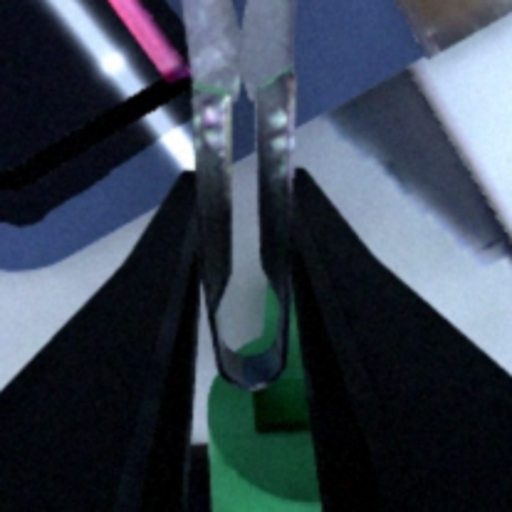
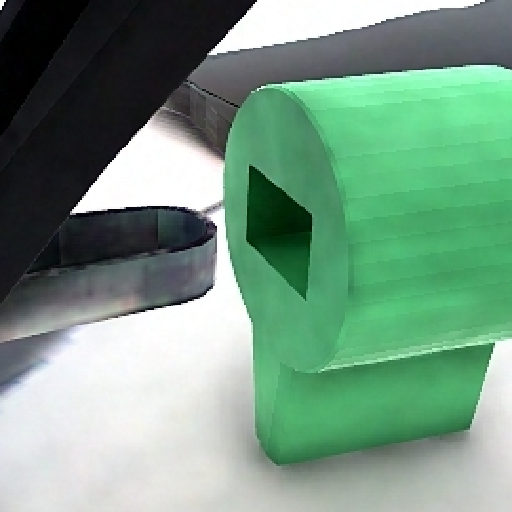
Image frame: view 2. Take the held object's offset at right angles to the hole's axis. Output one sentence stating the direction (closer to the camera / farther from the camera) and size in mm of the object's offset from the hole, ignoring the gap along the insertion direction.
The object is 12.5 mm closer to the camera.
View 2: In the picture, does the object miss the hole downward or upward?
It misses downward in the picture.
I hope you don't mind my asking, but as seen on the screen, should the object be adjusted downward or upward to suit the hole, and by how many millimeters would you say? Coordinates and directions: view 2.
Upward, 1.2 mm
